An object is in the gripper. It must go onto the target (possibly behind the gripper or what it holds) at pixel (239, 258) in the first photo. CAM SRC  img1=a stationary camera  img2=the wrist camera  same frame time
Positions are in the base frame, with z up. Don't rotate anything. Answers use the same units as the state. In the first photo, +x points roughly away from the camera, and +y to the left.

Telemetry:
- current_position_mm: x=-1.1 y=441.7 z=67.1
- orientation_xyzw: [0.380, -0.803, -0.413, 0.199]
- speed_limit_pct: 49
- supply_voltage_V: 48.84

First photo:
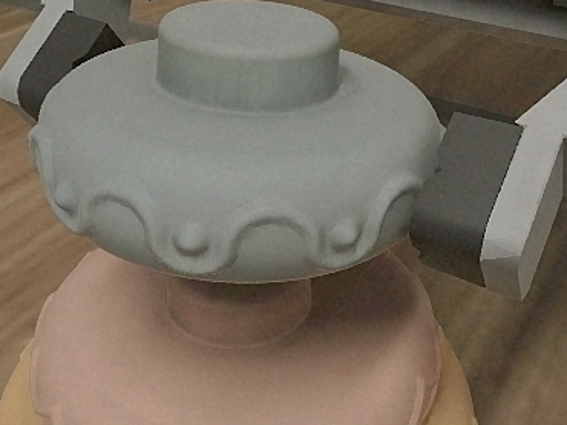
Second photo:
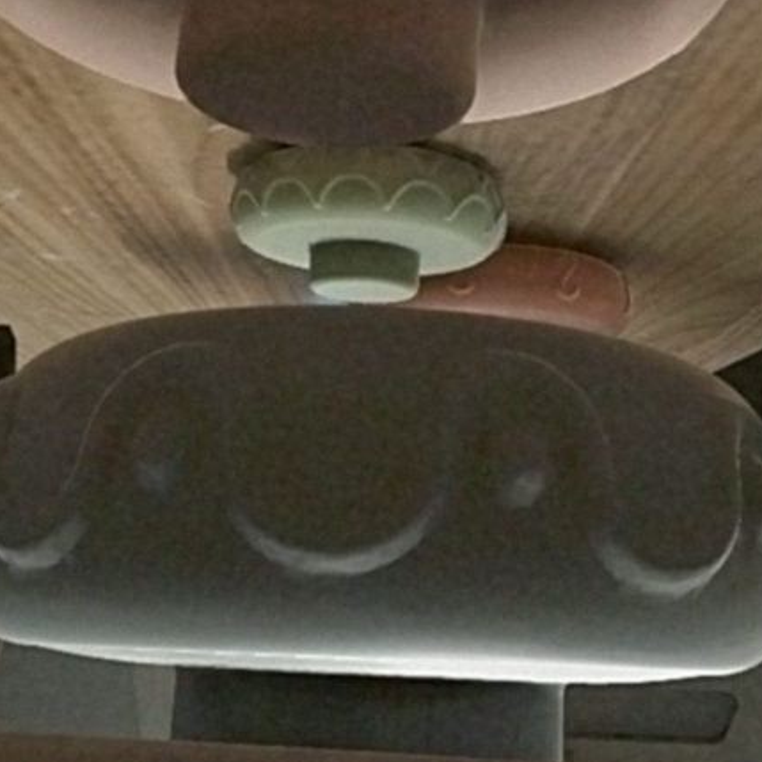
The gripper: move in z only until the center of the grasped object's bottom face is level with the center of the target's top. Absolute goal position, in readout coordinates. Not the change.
x=-1.1 y=441.7 z=45.9
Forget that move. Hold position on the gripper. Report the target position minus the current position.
x=0.0 y=0.0 z=0.0
